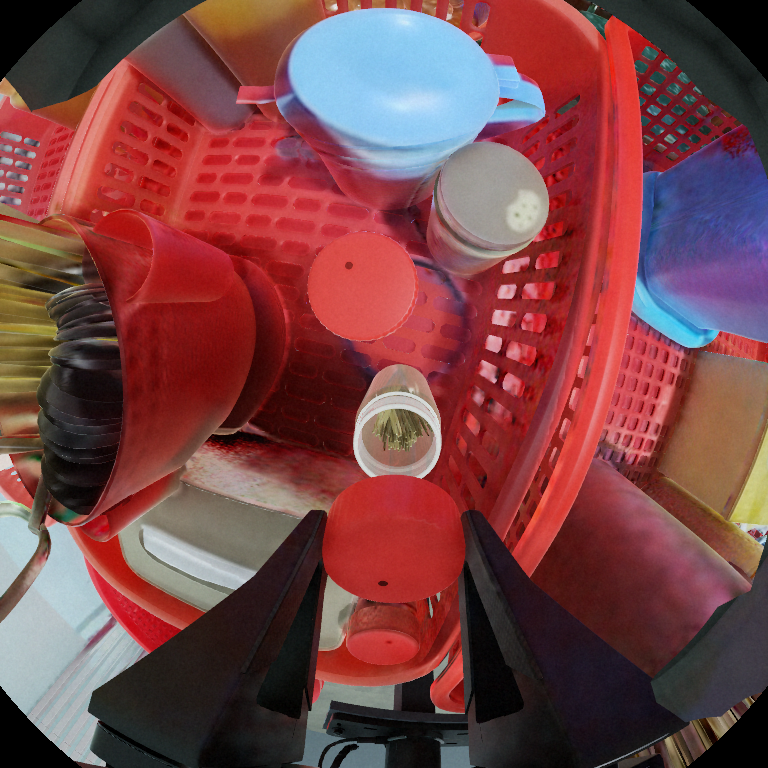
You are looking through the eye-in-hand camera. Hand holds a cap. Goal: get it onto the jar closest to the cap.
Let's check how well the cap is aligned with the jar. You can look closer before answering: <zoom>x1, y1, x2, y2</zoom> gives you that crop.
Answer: <zoom>230, 350, 500, 620</zoom>
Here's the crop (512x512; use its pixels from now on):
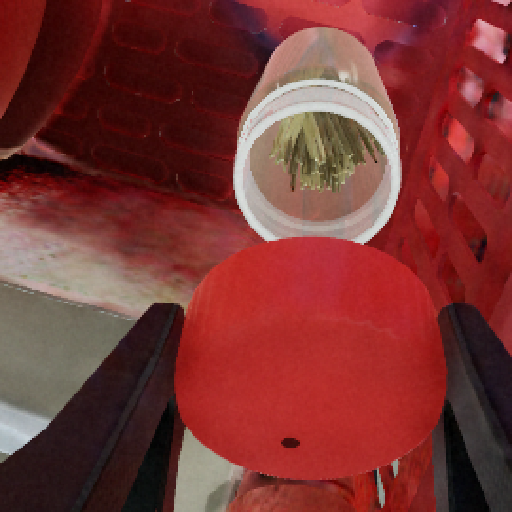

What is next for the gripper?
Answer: Swing the cap's back end 8.9° toward the camera, pivoting on its leading end. Move the cap 15.7 mm toward the camera. Then slide it straight on.

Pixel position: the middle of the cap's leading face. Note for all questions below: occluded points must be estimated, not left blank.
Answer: (311, 336)

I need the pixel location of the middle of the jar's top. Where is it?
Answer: (316, 183)

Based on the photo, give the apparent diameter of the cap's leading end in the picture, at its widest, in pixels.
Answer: 253 px

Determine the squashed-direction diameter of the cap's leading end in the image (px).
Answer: 178 px

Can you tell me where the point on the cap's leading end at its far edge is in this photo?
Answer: (306, 414)

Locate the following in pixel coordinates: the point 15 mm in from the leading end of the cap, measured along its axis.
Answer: (310, 402)

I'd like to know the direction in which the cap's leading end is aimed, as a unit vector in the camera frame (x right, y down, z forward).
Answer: [0.04, -0.34, 0.94]

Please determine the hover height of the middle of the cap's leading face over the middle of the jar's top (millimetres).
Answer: 32.0 mm

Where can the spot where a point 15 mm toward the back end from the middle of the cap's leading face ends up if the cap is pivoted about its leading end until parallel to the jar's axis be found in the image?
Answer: (308, 392)

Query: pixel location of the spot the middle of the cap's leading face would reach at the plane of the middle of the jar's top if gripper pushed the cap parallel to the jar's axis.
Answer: (315, 251)

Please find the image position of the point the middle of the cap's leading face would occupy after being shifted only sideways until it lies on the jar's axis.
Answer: (313, 256)
